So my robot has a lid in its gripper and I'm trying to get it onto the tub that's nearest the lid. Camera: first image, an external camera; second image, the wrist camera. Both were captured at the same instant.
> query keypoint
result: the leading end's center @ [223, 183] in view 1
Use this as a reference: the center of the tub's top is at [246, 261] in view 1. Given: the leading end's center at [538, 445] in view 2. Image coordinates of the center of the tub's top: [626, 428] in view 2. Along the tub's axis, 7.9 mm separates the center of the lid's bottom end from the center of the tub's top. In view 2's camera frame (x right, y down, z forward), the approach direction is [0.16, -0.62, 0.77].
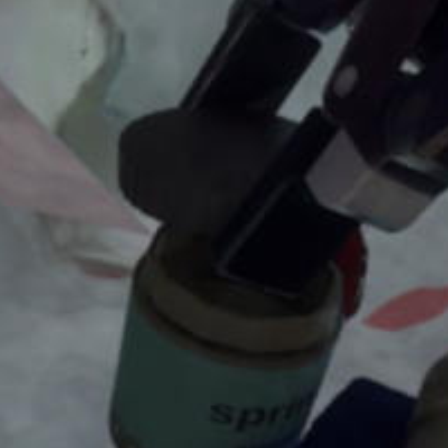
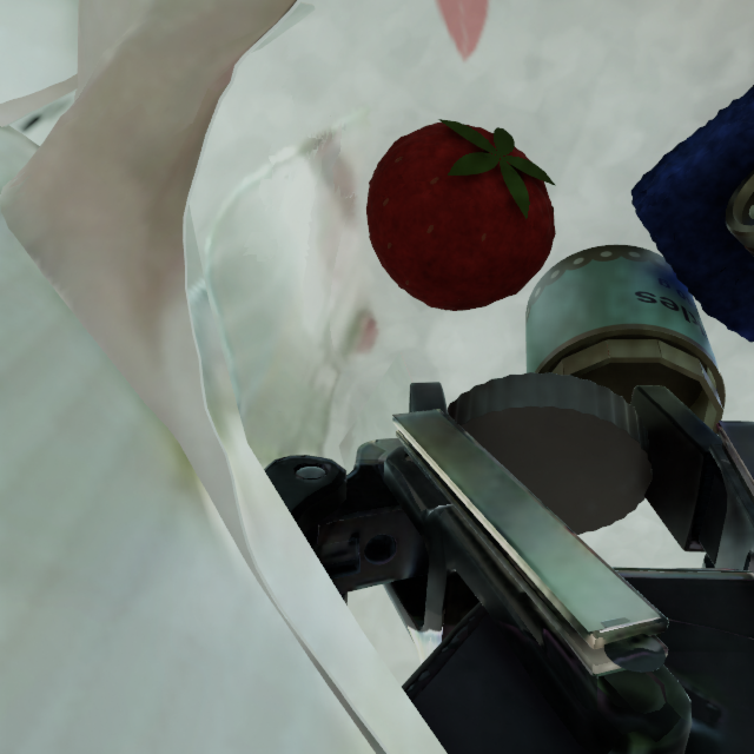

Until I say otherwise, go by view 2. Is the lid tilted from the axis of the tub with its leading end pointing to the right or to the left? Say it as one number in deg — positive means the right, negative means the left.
2
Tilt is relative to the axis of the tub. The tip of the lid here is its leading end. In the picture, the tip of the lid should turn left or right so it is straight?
left
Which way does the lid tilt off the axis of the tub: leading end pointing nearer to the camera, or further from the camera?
Nearer
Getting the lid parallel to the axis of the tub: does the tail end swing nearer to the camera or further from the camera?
Nearer
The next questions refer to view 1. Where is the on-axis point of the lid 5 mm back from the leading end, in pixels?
[225, 163]
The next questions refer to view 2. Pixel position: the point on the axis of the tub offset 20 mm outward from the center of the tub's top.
[637, 489]
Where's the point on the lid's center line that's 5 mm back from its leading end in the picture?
[538, 462]
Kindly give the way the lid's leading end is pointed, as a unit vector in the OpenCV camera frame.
[0.16, -0.71, 0.69]
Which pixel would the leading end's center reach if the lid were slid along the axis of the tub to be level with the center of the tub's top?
[537, 422]
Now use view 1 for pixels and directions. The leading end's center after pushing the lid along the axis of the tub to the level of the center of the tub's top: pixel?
[216, 213]
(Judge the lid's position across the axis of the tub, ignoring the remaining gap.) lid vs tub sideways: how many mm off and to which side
9 mm, left
